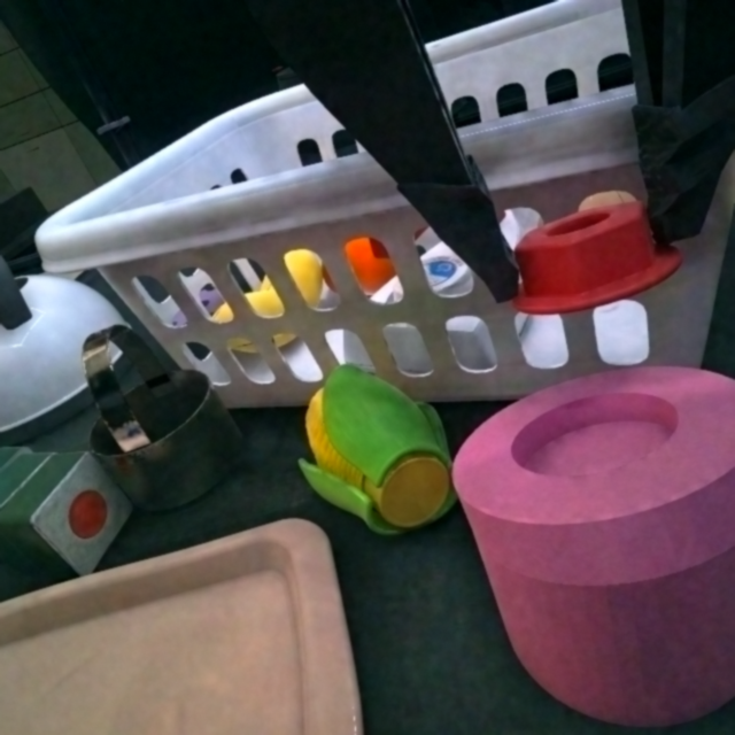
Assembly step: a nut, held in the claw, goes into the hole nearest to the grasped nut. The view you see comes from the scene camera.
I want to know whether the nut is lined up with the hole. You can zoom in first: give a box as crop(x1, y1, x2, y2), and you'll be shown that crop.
crop(365, 160, 735, 530)
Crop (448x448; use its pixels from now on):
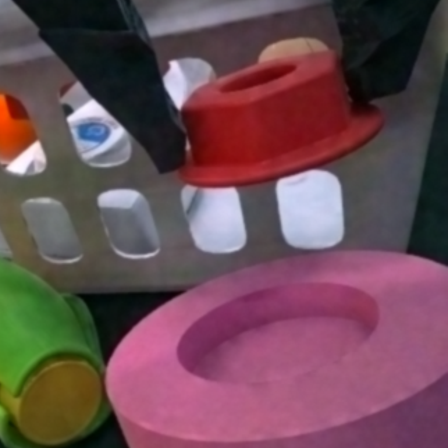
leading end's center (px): [274, 148]
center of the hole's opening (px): [272, 328]
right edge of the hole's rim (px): [377, 303]
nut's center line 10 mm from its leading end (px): [260, 94]
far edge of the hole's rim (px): [262, 289]
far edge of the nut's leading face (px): [263, 124]
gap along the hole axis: 30.5 mm
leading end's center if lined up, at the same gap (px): [221, 174]
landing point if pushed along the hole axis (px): [321, 301]
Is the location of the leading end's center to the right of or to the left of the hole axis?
right
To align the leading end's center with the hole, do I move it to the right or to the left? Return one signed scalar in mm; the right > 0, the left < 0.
-9.5
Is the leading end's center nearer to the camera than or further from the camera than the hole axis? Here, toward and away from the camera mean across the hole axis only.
further
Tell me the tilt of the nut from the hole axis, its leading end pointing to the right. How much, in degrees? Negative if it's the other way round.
-2
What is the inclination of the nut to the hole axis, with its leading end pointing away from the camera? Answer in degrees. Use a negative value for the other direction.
3
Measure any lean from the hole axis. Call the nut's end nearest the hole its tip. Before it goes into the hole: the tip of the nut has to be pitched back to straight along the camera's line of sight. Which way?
Toward the lens
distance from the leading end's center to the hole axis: 11.3 mm
